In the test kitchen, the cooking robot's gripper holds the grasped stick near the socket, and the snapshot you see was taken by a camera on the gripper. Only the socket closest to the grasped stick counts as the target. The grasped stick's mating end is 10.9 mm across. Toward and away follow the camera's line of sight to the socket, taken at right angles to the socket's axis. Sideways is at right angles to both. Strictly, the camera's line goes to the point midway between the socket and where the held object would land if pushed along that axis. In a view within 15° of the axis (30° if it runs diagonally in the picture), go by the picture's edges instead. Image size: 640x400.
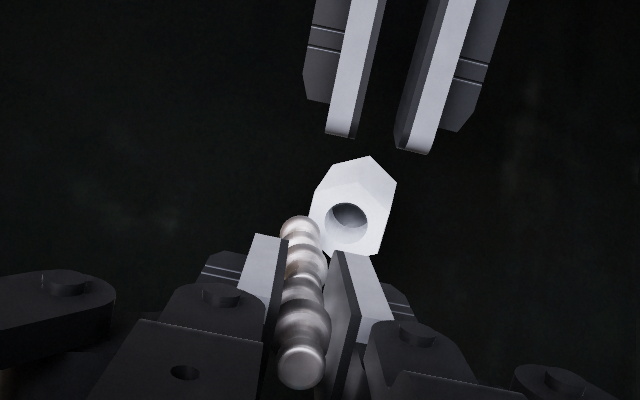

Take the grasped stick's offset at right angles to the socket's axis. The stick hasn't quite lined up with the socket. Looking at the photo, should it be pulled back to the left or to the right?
It should be pulled back to the right.
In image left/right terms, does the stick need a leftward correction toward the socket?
No
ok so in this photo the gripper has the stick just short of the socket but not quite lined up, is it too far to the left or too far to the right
too far to the left
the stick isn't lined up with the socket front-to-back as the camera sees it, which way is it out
back, away from the camera
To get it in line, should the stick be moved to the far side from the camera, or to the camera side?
To the camera side, 8.0 mm.
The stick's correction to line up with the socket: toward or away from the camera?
Toward
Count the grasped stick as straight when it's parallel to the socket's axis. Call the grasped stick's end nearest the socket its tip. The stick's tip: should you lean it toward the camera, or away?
toward
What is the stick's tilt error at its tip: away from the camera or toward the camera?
The tip is off by 9° away from the camera.
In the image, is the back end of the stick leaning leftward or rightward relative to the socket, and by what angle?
Rightward, 8°
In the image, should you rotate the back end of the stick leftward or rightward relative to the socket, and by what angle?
Leftward, 8°
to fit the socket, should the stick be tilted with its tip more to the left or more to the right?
right
